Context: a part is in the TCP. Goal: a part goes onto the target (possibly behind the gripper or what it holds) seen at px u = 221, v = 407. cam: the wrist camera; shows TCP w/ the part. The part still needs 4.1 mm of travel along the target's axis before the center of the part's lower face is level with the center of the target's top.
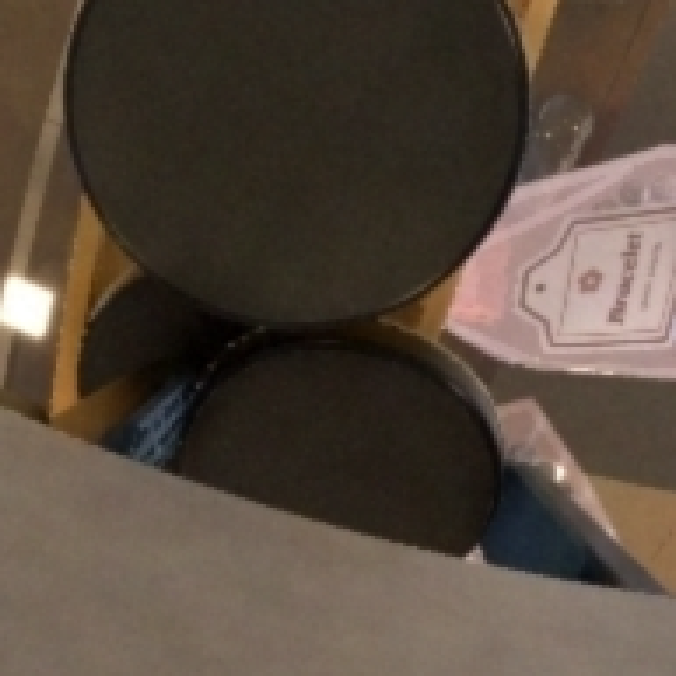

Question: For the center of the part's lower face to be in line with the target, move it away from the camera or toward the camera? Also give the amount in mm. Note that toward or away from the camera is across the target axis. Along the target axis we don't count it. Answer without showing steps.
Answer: 4 mm toward

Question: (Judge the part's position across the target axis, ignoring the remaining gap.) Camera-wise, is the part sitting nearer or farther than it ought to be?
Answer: farther

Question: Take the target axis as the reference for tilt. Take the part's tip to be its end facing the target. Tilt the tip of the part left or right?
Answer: Left

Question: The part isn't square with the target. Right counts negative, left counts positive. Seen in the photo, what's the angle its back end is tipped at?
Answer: 4°
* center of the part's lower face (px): (342, 456)
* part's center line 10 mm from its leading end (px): (337, 484)
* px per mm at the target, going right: 4.8
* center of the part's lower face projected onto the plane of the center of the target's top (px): (343, 445)
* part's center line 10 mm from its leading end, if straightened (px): (341, 485)
